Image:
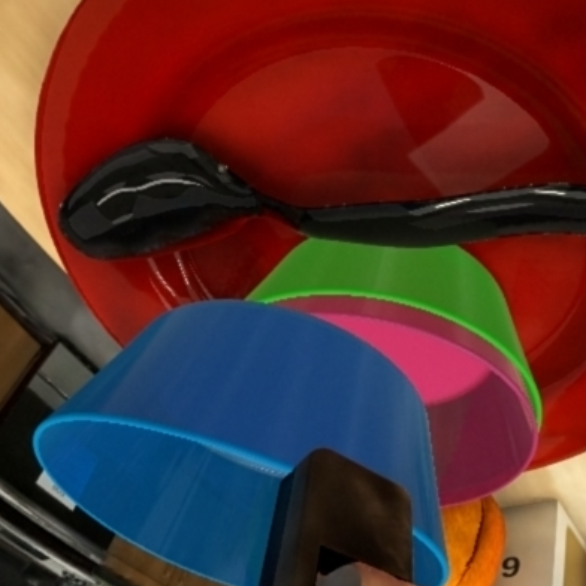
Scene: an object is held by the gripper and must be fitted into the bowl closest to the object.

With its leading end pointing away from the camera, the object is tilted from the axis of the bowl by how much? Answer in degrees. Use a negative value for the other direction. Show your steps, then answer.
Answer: Leading end at (277, 404)
30 mm back along its center line: (248, 485)
If it were straight, that would be at (247, 485)
The difference has a component of 0.3 px toward the camera
At about 1.28 px/mm, that's 0.3 / 1.28 = 0.2 mm
Its rear end leans asin(0.2 / 30) = 0° that way
Answer: 0
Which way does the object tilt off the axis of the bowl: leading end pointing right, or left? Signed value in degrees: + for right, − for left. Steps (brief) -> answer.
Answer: Leading end at (277, 404)
30 mm back along its center line: (248, 485)
If it were straight, that would be at (247, 485)
The difference has a component of 1.5 px right
At about 3.44 px/mm, that's 1.5 / 3.44 = 0.4 mm
Its rear end leans asin(0.4 / 30) = 1° that way, so its leading end points left
Answer: -1
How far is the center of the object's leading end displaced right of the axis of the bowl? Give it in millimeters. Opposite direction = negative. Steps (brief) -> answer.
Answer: Leading end at (277, 404), bowl at (358, 435)
Gap along the axis ≈ 3.4 mm
Pushed straight in, it lands at (280, 395)
Its miss has a component of 86.3 px left
Scale that way ≈ 3.02 px/mm
Offset = 86.3 / 3.02 = 28.6 mm
Answer: -28.6
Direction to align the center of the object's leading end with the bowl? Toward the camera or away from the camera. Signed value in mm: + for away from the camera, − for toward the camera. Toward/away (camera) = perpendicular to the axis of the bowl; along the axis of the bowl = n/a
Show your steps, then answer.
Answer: Leading end at (277, 404), bowl at (358, 435)
Gap along the axis ≈ 3.4 mm
Pushed straight in, it lands at (280, 395)
Its miss has a component of 15.6 px toward the camera
Scale that way ≈ 1.56 px/mm
Offset = 15.6 / 1.56 = 10.0 mm
Answer: 10.0
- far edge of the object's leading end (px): (267, 465)
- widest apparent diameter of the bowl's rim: 339 px
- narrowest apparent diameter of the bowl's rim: 183 px
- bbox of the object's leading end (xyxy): [142, 296, 425, 475]
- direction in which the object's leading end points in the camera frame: [0.26, -0.67, 0.69]
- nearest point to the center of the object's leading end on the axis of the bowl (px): (356, 443)
